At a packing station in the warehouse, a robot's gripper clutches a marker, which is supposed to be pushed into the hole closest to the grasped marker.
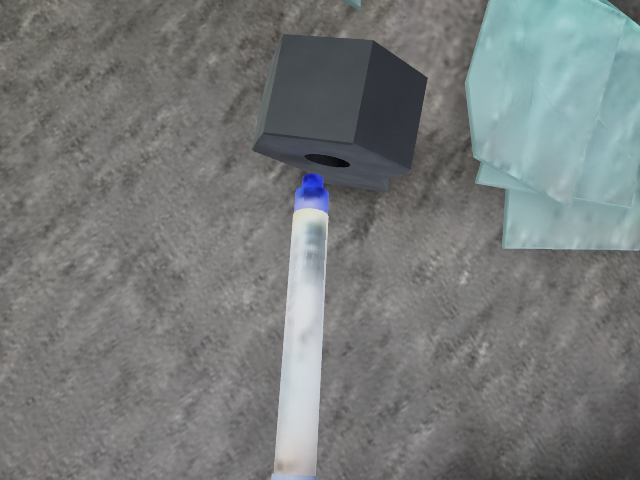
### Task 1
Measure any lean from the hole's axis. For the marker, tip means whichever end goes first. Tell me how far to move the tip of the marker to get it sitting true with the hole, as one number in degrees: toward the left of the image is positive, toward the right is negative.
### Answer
-7.0°
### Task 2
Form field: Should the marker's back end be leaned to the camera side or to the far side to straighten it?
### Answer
The back end should be leaned 18.6° to the far side.
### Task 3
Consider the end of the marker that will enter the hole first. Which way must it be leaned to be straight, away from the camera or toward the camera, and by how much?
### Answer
Toward the camera, 18.6°
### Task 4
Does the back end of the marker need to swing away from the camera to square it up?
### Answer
Yes
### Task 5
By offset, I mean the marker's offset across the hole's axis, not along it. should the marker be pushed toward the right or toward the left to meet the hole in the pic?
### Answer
toward the right
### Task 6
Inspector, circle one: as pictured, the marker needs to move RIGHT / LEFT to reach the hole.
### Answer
Right
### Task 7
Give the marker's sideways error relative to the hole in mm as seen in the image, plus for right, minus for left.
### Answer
-3 mm
